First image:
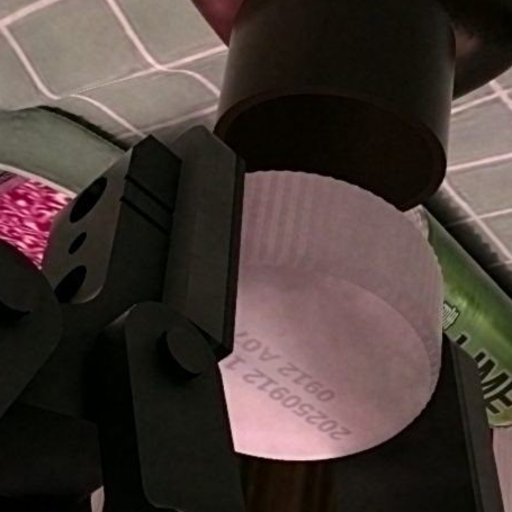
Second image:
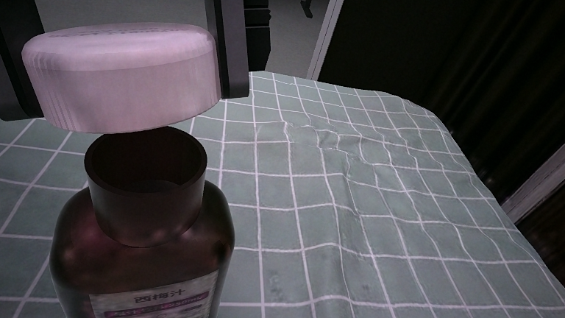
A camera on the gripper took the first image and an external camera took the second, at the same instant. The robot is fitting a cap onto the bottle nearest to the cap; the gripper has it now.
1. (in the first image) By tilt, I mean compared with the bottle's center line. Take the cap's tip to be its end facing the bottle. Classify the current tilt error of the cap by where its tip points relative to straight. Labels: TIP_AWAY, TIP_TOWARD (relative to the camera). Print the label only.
TIP_AWAY
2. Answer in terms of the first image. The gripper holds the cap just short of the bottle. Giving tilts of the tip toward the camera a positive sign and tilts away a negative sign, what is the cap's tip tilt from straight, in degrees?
-17°
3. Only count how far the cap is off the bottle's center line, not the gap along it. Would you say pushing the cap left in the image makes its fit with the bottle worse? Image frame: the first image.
Yes
